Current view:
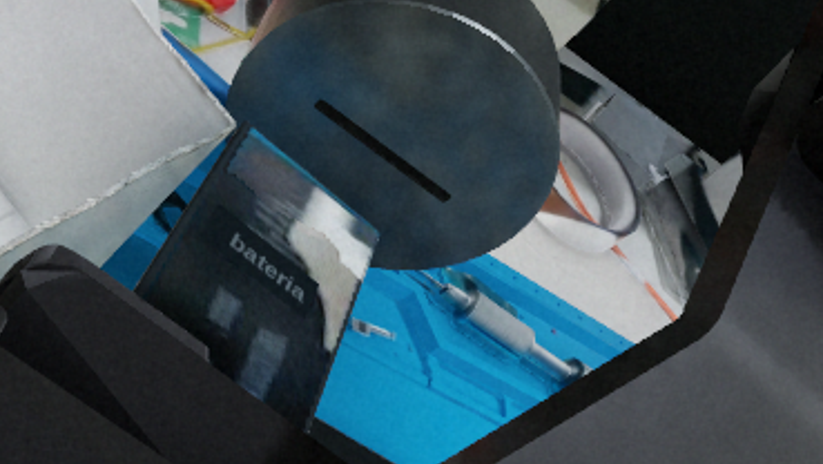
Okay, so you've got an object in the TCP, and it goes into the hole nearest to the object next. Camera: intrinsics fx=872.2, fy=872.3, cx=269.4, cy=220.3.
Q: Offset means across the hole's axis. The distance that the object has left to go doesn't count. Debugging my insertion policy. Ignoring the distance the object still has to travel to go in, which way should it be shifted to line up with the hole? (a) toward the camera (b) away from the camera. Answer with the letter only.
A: b
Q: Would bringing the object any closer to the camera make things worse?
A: Yes
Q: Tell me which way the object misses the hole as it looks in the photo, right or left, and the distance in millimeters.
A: Left, 17 millimeters
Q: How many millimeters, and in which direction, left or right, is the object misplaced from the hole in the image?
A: 17 mm, left
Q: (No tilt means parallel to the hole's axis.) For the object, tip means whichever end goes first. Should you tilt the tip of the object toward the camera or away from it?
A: toward
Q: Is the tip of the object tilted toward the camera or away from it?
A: away
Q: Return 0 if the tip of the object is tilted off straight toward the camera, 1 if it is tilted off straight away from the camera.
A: 1
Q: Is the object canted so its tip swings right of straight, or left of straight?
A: Right
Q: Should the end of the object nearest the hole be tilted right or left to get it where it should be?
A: left
